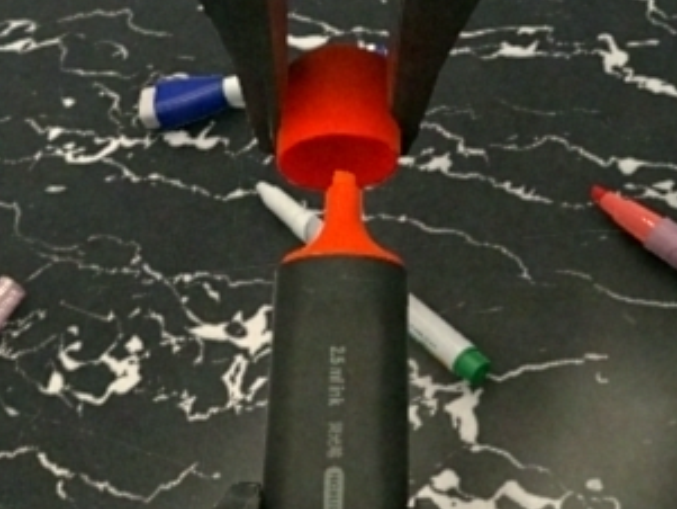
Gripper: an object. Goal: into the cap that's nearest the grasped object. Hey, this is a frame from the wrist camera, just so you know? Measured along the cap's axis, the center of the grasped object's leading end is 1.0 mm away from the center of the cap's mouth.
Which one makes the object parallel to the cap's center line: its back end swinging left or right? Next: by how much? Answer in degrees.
Right, 1 degree
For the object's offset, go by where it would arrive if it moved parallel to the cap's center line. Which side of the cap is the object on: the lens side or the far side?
the far side
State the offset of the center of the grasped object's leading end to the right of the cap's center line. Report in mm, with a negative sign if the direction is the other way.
1.4
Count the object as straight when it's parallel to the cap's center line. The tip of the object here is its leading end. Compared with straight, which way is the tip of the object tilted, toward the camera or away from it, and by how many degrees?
Toward the camera, 7°
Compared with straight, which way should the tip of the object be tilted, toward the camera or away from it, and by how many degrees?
Away from the camera, 7°
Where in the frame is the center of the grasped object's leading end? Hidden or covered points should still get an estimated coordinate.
(344, 170)
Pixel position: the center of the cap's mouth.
(338, 163)
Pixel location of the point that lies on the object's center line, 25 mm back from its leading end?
(341, 266)
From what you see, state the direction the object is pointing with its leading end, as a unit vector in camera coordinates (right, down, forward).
[0.03, -0.90, 0.44]
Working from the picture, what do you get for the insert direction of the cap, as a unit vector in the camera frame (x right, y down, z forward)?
[0.01, -0.83, 0.55]
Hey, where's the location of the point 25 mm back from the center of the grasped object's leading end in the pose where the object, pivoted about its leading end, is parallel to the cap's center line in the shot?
(344, 257)
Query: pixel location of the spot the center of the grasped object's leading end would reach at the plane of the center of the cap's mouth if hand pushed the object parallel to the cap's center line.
(344, 167)
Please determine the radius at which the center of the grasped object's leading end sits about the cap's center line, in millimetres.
1.8 mm
